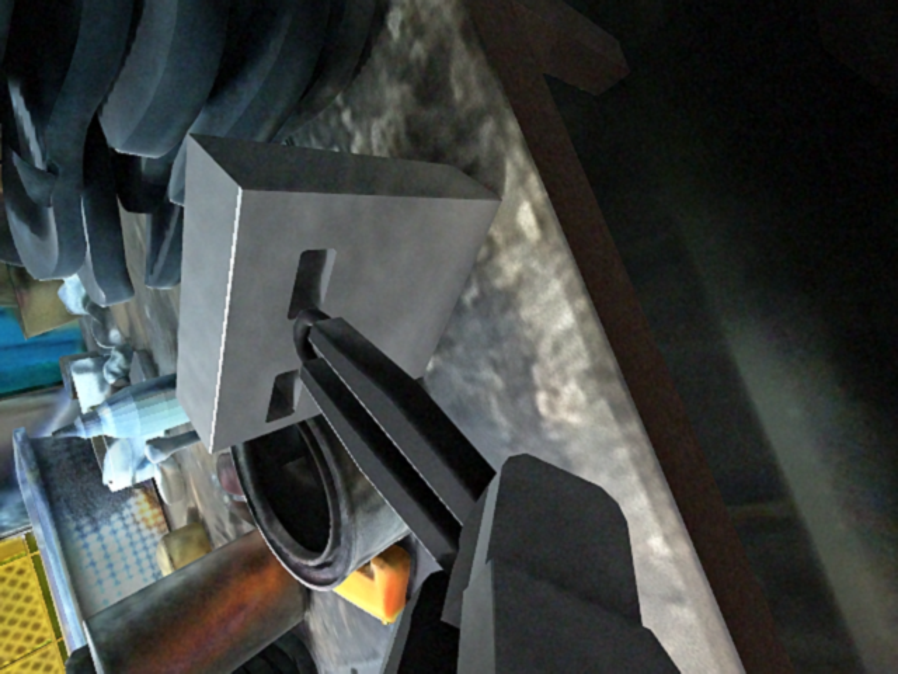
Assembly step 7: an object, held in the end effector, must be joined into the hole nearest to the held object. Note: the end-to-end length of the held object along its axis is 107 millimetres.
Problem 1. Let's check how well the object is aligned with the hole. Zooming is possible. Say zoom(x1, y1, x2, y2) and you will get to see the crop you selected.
zoom(190, 200, 550, 560)
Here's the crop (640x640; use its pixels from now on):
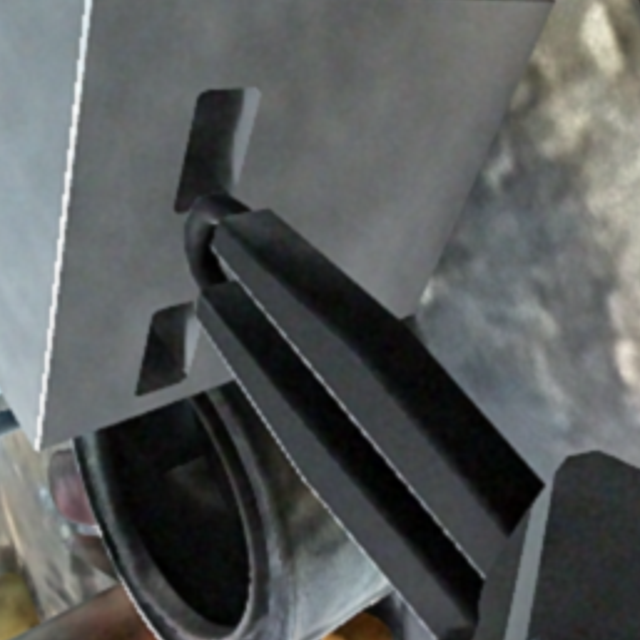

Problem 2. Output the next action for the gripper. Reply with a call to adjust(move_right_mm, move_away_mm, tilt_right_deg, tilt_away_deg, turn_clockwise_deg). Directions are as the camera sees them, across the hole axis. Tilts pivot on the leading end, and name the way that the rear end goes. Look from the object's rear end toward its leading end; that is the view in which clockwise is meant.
adjust(8.2, 7.9, 0, 0, 0)
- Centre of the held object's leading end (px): (191, 215)
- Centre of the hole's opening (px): (216, 151)
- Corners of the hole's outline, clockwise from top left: (197, 90), (263, 86), (232, 204), (172, 215)
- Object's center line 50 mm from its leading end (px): (445, 510)
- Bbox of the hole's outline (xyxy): [172, 86, 263, 215]
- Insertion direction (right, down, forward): [-0.66, -0.61, 0.44]
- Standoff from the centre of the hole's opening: 12.9 mm
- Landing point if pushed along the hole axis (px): (143, 158)
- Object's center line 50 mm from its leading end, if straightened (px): (444, 511)
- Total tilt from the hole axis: 0°
